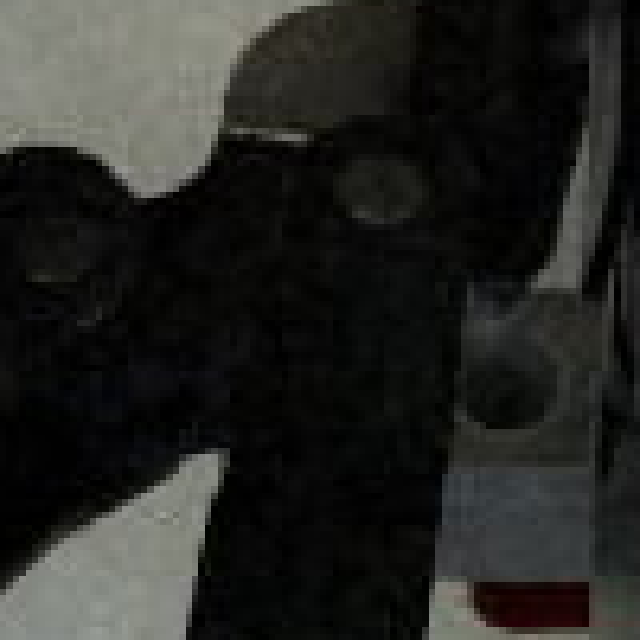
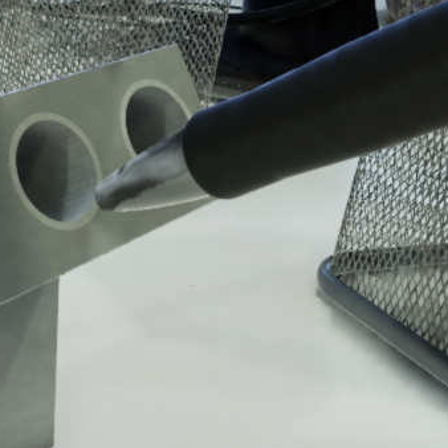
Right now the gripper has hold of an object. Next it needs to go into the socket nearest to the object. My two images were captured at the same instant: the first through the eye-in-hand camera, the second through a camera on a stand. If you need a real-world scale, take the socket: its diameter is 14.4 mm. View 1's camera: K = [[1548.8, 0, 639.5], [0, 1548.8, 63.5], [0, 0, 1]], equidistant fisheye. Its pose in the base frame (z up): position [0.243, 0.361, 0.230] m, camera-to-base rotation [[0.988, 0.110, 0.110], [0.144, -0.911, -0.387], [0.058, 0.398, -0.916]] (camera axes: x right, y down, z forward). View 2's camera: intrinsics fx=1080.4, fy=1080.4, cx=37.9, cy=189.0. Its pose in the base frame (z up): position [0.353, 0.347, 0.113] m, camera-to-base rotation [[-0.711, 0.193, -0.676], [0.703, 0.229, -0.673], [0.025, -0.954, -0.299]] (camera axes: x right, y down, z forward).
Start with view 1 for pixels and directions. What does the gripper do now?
Shift the object 2 mm to the right and 5 mm nearer to the camera. Then slide it straight in.
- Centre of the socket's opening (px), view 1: (504, 378)
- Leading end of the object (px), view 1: (494, 318)
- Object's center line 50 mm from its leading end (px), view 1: (533, 76)
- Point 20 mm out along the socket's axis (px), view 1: (518, 301)
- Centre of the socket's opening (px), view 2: (57, 170)
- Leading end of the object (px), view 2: (106, 197)
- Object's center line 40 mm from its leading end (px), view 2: (360, 100)
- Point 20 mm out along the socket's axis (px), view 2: (162, 127)
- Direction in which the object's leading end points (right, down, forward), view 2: [-0.63, 0.26, 0.73]
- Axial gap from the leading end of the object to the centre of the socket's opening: 5 mm
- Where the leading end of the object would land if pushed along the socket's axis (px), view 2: (80, 206)
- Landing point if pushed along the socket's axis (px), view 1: (491, 337)
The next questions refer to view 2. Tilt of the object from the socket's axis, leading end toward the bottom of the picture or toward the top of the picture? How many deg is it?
Down, 1°
